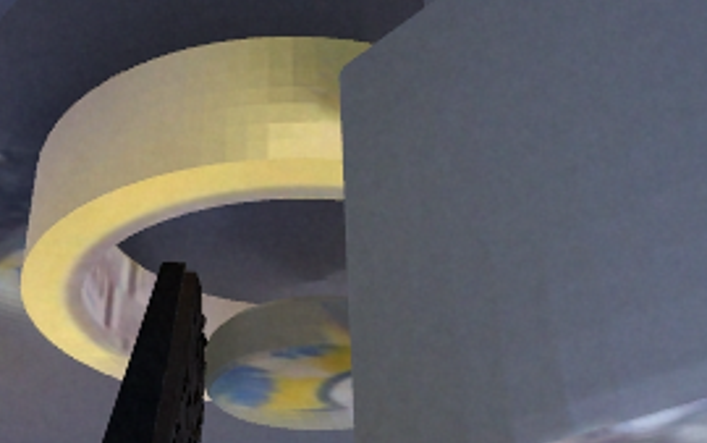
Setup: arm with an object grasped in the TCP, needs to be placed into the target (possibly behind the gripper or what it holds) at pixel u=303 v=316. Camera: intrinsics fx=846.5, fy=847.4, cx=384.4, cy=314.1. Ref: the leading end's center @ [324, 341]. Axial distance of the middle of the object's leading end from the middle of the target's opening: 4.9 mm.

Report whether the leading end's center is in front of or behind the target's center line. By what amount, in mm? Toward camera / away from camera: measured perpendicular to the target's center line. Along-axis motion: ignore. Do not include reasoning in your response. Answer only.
Behind, 1 mm
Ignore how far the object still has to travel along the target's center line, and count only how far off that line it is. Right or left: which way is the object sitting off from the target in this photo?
right
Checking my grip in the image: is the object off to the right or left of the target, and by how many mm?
Right, 4 mm
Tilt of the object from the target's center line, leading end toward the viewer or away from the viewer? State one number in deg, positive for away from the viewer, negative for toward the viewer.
-1
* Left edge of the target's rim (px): [86, 321]
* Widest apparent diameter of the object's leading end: 225 px
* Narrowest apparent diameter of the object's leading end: 90 px
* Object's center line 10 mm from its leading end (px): [324, 390]
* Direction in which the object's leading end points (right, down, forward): [-0.04, -0.90, 0.43]
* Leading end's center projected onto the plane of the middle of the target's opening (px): [323, 318]
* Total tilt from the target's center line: 1°
